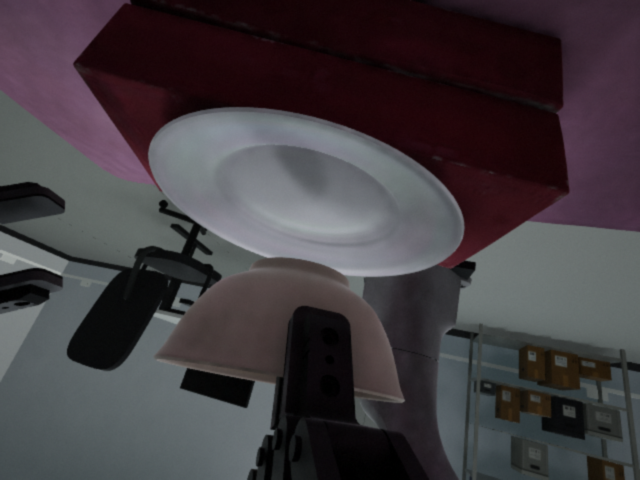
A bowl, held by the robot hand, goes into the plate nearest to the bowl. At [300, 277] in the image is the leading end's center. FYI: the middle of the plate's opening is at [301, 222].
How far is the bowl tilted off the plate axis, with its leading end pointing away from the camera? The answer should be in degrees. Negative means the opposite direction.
+3

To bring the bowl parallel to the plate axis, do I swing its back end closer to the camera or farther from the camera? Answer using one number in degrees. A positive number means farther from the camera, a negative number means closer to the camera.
+3

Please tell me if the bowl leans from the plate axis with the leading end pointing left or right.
Left

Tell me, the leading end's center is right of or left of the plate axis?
Right

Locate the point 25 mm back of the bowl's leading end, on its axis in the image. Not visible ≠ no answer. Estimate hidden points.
[291, 321]

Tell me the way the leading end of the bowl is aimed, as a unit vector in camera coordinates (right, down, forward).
[0.15, -0.89, 0.43]

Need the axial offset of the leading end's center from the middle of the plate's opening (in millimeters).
32.8

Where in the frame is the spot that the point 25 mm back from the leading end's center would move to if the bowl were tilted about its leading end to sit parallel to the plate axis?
[288, 321]

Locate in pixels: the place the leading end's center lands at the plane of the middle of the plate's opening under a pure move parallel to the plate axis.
[313, 226]

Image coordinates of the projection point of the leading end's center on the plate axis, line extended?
[286, 273]

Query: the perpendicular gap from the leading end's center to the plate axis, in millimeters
7.9
